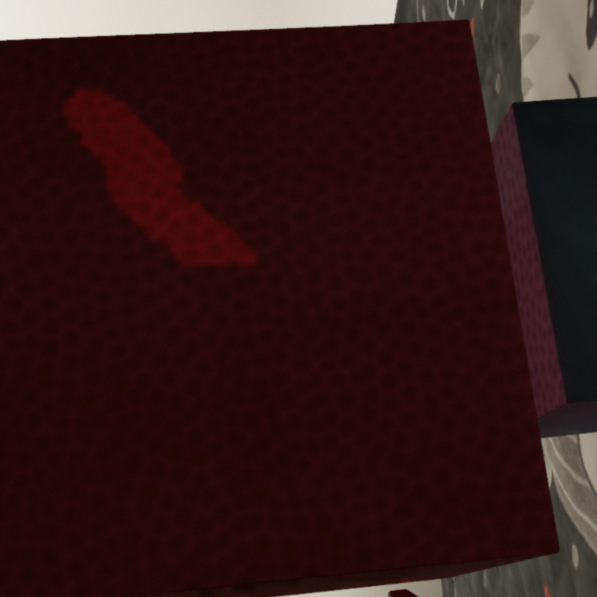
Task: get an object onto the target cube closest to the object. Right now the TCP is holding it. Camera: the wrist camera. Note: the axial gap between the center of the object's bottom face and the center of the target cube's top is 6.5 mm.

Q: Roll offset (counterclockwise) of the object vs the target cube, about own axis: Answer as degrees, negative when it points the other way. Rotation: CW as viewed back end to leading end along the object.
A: 4.0

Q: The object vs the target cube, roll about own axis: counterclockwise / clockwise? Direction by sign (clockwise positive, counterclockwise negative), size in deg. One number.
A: -4.0

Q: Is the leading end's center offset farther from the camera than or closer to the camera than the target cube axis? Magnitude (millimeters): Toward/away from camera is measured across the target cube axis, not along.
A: 11.9 mm farther

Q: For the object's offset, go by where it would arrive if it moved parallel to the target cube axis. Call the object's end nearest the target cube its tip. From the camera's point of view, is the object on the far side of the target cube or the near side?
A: The far side

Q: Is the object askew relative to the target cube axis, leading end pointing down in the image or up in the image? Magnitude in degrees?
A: 1.0° down

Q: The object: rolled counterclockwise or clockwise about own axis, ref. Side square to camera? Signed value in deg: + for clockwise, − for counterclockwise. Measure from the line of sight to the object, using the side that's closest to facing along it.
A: -16.4

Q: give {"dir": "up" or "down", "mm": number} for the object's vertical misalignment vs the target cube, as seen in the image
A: {"dir": "down", "mm": 10.3}

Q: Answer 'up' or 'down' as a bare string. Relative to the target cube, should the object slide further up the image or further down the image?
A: up

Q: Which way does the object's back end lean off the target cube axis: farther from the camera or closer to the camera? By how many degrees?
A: 1.3° farther

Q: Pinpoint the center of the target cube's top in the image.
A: (496,293)

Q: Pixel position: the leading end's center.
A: (458,343)

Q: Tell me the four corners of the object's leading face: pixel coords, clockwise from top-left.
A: (470,18), (564,554), (450,577), (405,236)

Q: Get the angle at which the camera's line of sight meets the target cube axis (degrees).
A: 73.5

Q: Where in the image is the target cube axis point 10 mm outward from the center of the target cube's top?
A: (451,297)

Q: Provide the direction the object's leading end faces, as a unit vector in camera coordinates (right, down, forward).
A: [0.99, -0.07, 0.08]

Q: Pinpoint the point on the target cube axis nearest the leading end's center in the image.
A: (467,296)

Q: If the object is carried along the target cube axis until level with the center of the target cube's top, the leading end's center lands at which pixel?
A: (485,340)

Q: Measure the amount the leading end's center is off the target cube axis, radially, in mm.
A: 15.8
